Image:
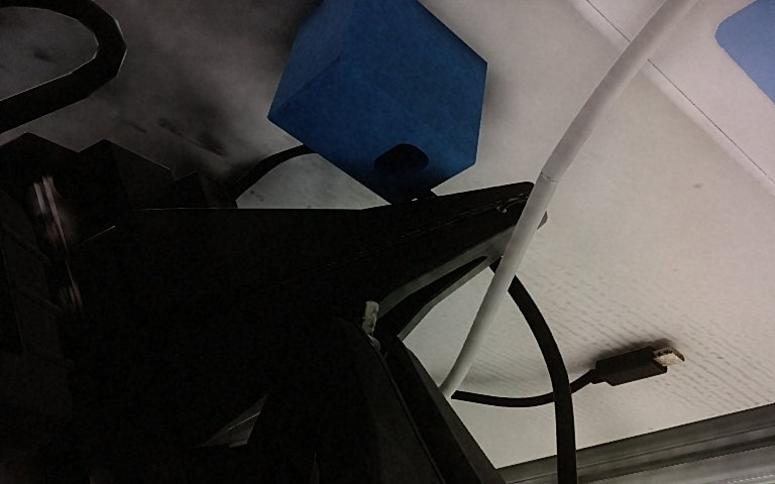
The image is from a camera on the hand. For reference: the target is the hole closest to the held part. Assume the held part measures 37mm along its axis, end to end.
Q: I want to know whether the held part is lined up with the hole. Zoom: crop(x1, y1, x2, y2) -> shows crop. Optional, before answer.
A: crop(270, 90, 540, 360)
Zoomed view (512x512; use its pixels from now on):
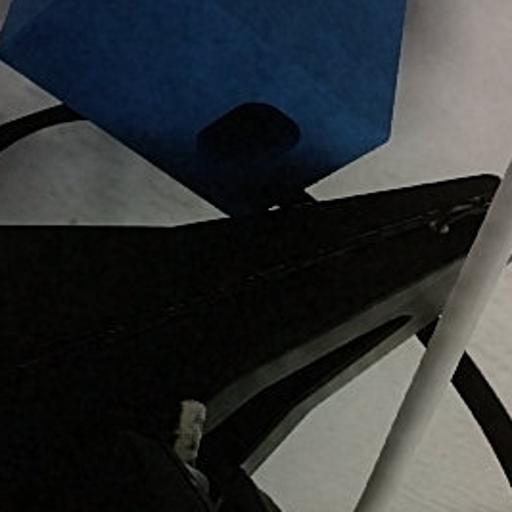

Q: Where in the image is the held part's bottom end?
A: (172, 415)

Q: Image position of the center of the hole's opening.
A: (247, 138)

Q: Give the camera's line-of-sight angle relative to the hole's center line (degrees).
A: 49

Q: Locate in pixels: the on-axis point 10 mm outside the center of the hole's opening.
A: (232, 214)

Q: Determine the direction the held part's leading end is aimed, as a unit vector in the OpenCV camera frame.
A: [0.17, -0.80, 0.57]

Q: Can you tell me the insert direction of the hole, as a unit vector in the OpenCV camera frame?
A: [0.16, -0.81, 0.57]

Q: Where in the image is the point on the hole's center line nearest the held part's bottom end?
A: (193, 408)

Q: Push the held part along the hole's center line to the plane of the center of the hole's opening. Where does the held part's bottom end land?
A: (228, 147)

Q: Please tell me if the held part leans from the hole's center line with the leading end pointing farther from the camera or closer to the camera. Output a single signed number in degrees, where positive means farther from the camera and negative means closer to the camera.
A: 0

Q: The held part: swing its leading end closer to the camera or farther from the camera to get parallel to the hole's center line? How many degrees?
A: 0°

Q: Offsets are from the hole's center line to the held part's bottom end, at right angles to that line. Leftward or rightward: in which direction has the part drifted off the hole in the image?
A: Leftward

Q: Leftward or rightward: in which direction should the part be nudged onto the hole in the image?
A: Rightward

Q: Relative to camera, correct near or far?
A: Near

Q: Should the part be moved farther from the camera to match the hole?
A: No
